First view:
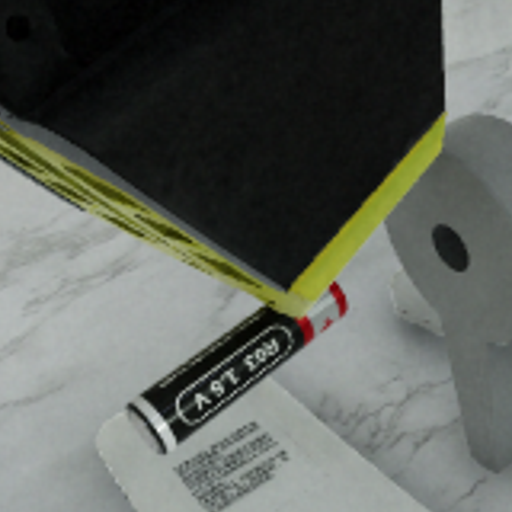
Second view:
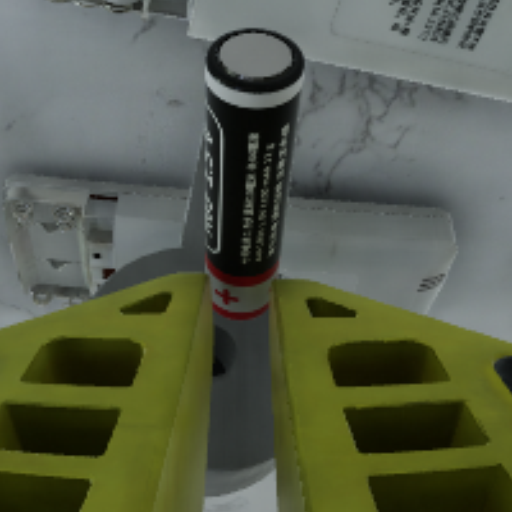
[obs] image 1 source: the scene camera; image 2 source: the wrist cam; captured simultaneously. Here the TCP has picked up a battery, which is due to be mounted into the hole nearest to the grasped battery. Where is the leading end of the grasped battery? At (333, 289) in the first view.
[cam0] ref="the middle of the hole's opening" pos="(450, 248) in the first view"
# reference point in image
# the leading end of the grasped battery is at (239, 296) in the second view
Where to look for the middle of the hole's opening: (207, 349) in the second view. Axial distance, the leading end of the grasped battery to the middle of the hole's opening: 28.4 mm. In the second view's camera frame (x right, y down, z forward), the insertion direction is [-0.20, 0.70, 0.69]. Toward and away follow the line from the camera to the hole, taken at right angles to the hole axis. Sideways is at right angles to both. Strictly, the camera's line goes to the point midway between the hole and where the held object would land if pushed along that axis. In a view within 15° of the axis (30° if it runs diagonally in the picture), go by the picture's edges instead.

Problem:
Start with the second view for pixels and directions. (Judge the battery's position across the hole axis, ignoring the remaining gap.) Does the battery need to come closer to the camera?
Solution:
No.
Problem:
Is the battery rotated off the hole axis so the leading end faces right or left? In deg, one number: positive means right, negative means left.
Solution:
10
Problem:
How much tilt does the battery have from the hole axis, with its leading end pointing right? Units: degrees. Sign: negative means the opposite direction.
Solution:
10
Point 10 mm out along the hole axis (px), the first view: (413, 270)
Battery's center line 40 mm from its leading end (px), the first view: (164, 415)
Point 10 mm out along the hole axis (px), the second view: (217, 322)
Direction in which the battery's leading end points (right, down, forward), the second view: [-0.03, 0.72, 0.70]
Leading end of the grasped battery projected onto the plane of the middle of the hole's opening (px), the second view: (205, 378)
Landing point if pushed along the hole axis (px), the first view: (446, 223)
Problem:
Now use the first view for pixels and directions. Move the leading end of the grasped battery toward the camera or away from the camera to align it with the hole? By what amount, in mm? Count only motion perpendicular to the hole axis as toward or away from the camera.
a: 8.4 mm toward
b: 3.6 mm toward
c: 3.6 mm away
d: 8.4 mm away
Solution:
c
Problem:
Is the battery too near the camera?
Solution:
Yes
